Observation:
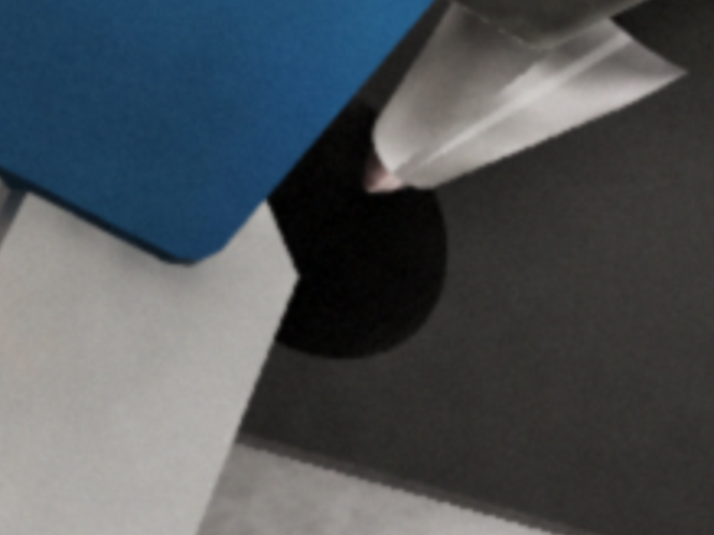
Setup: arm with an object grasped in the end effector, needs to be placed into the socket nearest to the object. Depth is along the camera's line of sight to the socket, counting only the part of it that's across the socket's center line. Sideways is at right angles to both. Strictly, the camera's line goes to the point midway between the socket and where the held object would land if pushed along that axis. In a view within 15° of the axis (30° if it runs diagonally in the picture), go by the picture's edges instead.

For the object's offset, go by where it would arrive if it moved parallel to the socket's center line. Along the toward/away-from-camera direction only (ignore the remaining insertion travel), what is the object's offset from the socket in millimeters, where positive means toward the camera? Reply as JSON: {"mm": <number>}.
{"mm": 2.9}
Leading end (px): [368, 184]
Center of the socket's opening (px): [310, 211]
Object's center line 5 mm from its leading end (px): [440, 123]
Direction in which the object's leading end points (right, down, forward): [-0.44, 0.47, 0.77]
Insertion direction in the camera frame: [-0.40, 0.44, 0.80]
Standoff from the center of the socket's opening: 7.2 mm
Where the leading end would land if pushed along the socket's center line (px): [280, 258]
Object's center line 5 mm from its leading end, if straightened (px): [436, 126]
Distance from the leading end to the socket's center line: 3.0 mm
